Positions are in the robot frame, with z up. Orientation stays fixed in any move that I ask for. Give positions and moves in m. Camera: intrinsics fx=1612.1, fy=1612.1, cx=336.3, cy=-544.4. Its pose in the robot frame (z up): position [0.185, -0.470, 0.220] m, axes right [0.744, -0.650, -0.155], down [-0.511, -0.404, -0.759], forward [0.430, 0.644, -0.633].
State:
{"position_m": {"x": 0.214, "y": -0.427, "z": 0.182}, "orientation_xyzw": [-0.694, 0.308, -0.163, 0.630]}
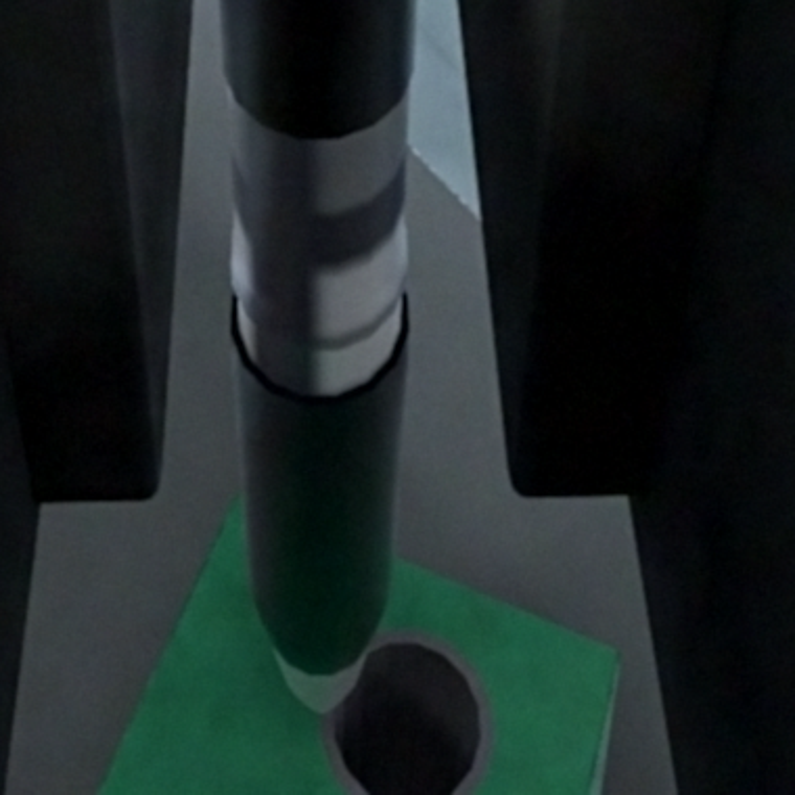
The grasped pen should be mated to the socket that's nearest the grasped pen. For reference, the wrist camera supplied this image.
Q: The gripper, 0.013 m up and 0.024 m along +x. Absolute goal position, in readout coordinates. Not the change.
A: {"x": 0.238, "y": -0.427, "z": 0.195}

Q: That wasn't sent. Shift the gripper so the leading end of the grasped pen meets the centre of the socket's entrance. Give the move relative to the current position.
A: {"x": 0.004, "y": -0.005, "z": -0.005}
